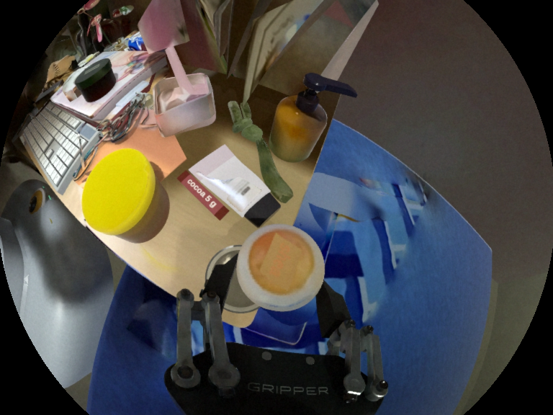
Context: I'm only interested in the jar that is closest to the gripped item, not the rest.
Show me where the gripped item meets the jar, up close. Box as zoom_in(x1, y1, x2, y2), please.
zoom_in(180, 200, 380, 400)
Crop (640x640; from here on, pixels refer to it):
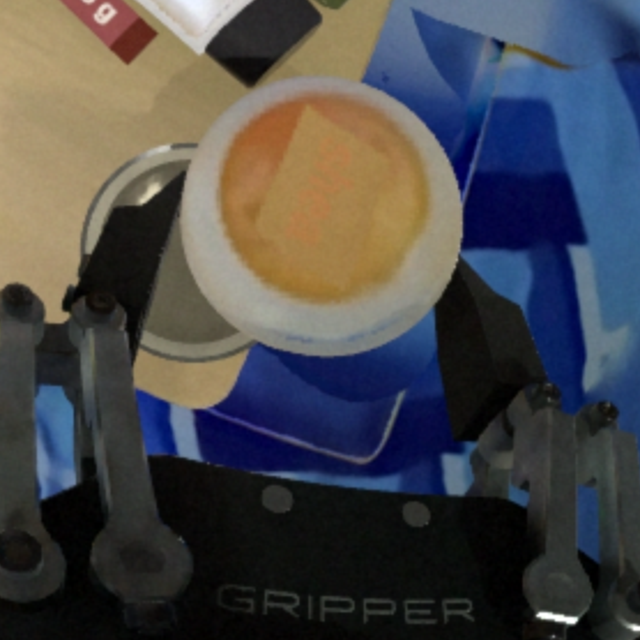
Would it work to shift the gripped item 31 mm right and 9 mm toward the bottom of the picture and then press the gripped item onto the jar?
No. That move goes the wrong way. Tilt the gripped item's back end 3° left and 7° toward the bottom of the picture, pivoting on its leading end. Shift the gripped item 31 mm left and 9 mm toward the bottom of the picture. Then slide it straight on.
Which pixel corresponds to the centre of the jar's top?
(191, 253)
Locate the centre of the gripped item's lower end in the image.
(315, 220)
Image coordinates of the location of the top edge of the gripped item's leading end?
(311, 95)
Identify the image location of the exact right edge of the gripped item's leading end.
(438, 219)
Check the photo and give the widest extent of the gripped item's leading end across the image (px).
263
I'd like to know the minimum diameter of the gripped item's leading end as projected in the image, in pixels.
252
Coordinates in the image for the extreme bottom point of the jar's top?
(190, 363)
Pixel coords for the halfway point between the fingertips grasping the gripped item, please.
(314, 207)
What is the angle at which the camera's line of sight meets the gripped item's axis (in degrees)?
17
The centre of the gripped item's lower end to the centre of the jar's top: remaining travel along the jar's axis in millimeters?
Can't tell exactly from nearly end-on: roughly 8 to 26 mm. A look from the side would help.
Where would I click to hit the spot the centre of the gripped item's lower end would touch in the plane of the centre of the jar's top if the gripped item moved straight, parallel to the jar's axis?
(305, 222)
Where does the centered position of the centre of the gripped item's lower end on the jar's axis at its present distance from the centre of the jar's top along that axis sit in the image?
(191, 254)
